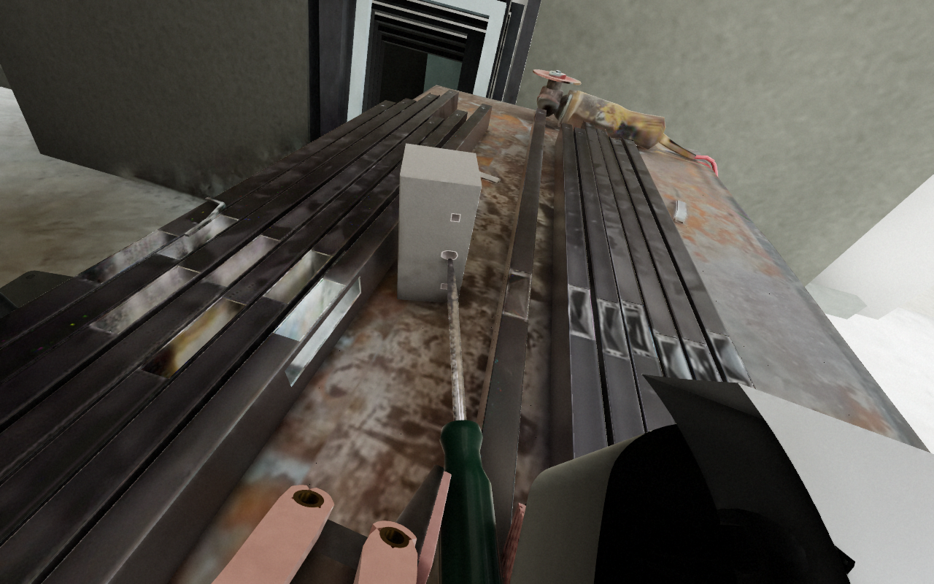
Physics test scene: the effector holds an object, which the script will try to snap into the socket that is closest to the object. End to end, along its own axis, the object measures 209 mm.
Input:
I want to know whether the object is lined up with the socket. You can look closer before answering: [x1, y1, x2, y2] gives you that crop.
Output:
[400, 230, 500, 330]
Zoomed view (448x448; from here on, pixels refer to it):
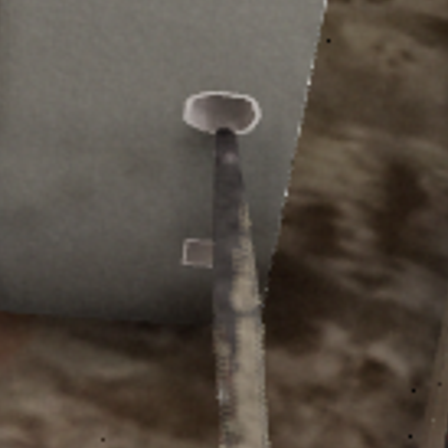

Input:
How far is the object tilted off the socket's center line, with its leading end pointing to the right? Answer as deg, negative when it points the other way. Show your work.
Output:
Leading end at (226,130)
50 mm back along its center line: (239,348)
If it were straight, that would be at (233,358)
The difference has a component of 6.1 px to the right
At about 7.24 px/mm, that's 6.1 / 7.24 = 0.8 mm
Its tail end leans asin(0.8 / 50) = 1° that way, so its leading end points to the left
Final answer: -1

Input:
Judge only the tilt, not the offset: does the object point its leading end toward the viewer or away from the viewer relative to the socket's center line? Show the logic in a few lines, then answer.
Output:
If it were straight, the object would be seen about 39° from end-on
It's seen about 37° from end-on
Its tail end leans 39 - 37 = 2° toward the viewer, so its leading end points away from the viewer
Final answer: Away

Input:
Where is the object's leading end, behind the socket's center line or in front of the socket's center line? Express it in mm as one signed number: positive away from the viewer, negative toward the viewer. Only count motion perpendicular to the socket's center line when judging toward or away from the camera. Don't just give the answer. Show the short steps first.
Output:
Leading end at (226,130), socket at (223,113)
Gap along the axis ≈ 0.7 mm
Pushed straight in, it lands at (225,127)
Its miss has a component of 14.5 px away from the viewer
Scale that way ≈ 4.85 px/mm
Offset = 14.5 / 4.85 = 3.0 mm
Final answer: 3.0

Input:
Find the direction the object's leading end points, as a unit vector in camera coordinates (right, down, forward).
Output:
[-0.07, -0.67, 0.74]

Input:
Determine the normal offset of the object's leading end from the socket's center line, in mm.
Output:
3.0
